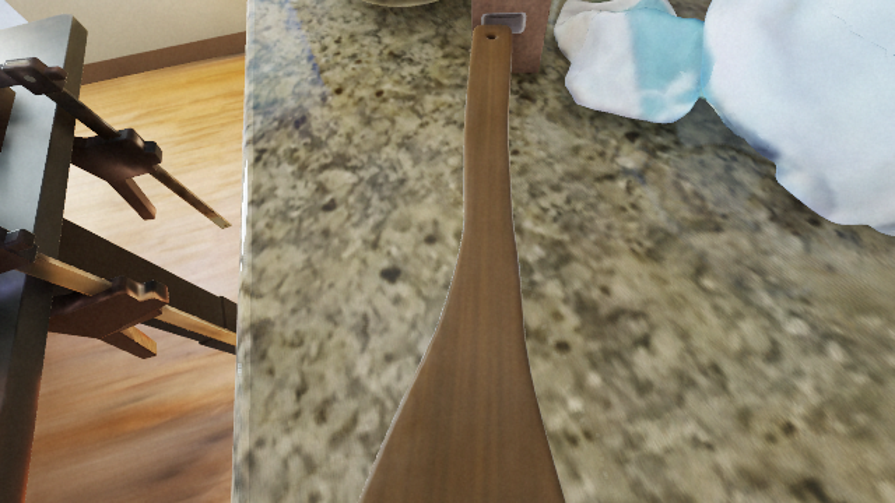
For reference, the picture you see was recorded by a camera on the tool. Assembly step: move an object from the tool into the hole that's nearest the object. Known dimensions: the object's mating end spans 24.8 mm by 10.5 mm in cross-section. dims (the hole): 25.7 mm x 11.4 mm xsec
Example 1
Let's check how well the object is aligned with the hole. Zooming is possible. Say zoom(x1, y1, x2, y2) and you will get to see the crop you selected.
zoom(410, 0, 570, 160)
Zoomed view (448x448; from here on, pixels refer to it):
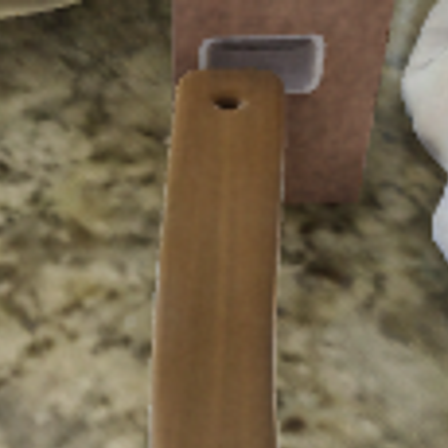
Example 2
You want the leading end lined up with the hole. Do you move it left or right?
right
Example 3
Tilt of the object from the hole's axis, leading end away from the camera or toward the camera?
away
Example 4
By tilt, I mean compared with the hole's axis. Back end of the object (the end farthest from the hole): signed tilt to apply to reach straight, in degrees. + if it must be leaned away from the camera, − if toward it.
6°
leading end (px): x=229, y=87
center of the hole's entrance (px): x=260, y=66
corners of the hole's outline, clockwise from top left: x=206, y=41, x=318, y=37, x=312, y=89, x=205, y=92
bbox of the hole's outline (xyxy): [205, 37, 318, 92]
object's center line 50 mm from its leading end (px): x=226, y=198
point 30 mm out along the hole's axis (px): x=261, y=142
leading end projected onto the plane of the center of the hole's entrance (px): x=230, y=72
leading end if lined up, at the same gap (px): x=260, y=80
